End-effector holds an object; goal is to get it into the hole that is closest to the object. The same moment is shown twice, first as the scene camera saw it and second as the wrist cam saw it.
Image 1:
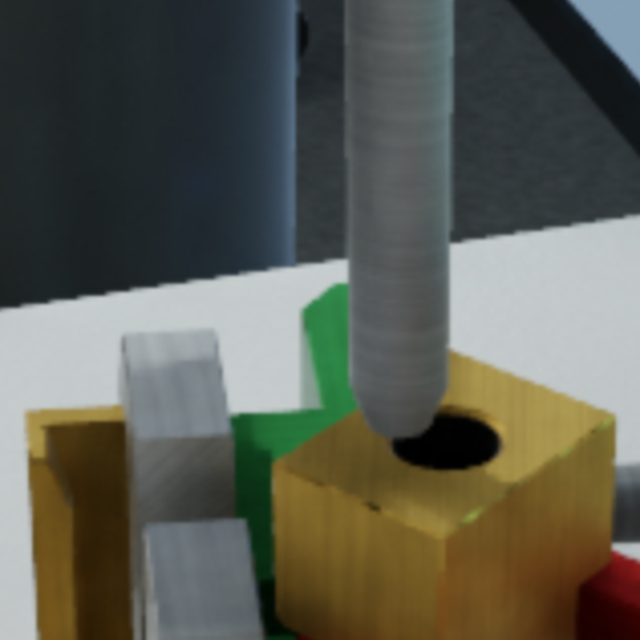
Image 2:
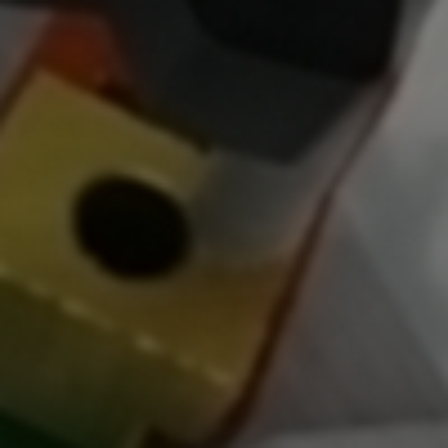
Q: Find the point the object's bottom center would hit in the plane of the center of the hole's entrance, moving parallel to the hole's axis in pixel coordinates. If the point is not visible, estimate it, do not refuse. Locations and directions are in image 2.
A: (218, 261)

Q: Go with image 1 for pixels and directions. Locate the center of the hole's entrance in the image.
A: (445, 438)

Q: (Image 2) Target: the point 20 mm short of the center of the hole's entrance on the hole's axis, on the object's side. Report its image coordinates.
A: (189, 99)

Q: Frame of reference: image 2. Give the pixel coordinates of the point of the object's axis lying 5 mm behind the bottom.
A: (247, 207)

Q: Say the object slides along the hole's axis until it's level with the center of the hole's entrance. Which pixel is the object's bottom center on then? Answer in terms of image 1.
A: (398, 474)

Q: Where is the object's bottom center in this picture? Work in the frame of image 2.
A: (232, 235)

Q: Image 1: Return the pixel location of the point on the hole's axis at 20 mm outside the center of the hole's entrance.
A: (450, 226)

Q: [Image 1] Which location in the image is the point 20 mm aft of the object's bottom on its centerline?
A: (398, 203)

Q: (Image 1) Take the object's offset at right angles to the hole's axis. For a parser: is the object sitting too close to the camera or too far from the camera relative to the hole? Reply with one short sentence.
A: It is too close to the camera.

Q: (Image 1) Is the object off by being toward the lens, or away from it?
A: Toward the lens, 5.6 mm.

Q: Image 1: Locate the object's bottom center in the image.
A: (398, 424)

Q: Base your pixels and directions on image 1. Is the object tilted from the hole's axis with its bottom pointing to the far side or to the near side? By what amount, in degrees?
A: 1 deg to the near side

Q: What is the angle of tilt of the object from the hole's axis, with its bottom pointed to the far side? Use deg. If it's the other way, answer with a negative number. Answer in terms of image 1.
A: -1

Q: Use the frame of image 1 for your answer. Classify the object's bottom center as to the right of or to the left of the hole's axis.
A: Left

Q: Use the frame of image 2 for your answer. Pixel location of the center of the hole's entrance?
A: (132, 225)

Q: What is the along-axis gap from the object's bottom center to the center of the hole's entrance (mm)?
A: 4.8
